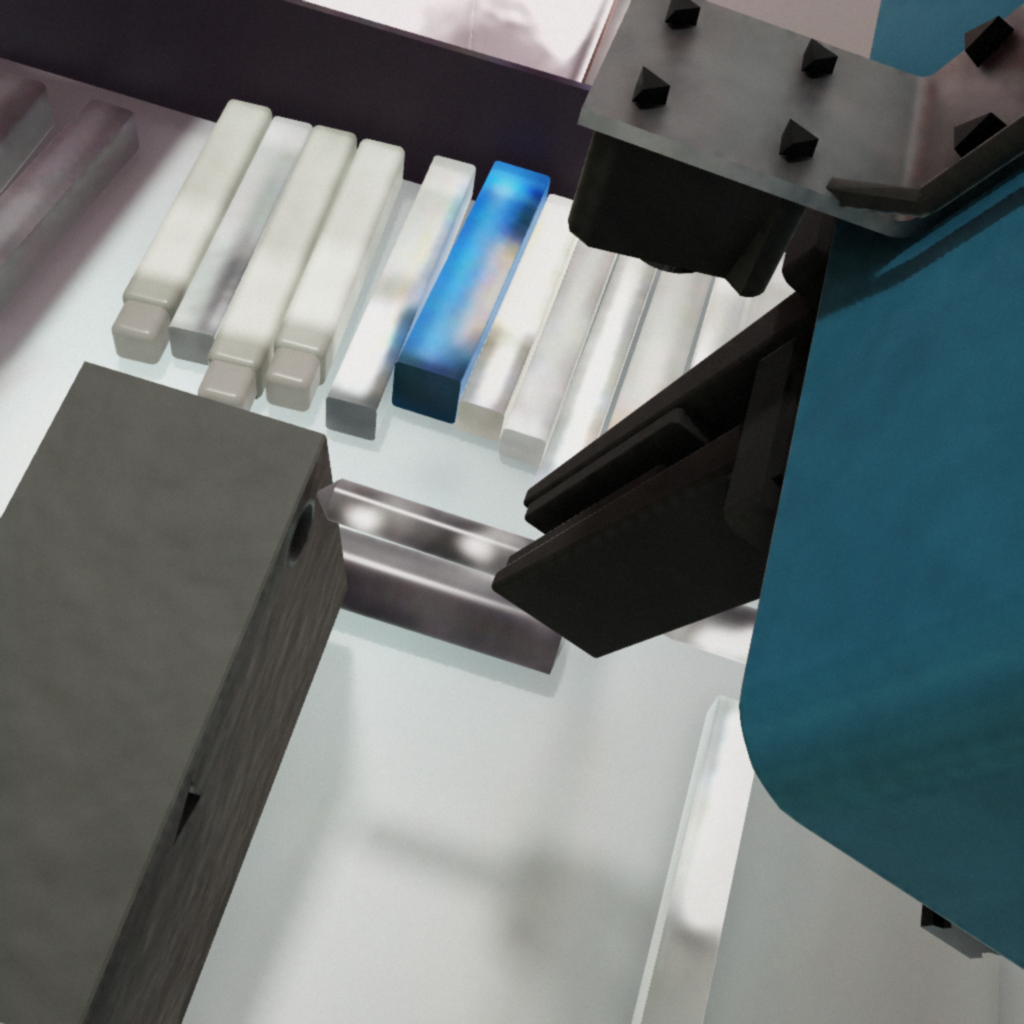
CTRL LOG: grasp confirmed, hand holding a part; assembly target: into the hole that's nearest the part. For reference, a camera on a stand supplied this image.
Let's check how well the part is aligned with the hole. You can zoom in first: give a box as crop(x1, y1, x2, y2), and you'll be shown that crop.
crop(240, 360, 480, 600)
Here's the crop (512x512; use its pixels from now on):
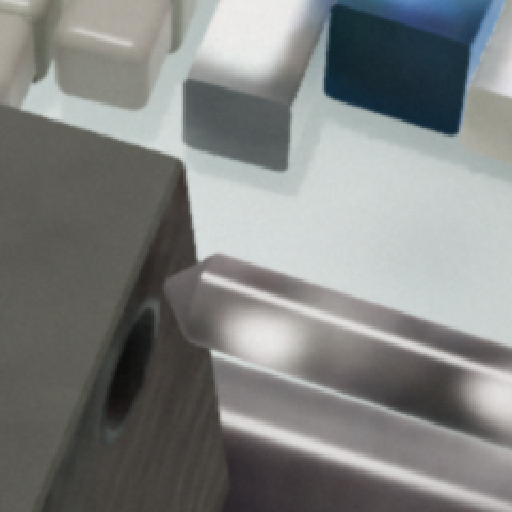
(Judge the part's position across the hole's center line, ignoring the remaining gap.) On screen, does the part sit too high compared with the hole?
Yes
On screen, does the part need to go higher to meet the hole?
No
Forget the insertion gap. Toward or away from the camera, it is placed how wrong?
Too much toward the camera
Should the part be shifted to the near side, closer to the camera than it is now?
No
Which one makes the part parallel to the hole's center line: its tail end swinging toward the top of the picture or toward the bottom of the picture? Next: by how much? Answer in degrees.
Up, 1.2 degrees
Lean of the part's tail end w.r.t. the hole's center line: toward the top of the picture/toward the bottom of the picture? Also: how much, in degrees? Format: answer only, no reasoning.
Down, 1.2 degrees
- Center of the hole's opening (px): (130, 369)
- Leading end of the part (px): (165, 284)
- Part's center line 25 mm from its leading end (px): (446, 377)
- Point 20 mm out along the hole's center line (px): (351, 438)
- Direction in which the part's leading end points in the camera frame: [-0.95, -0.31, 0.06]
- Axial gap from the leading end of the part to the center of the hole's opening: 1.9 mm
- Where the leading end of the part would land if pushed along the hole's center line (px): (144, 278)
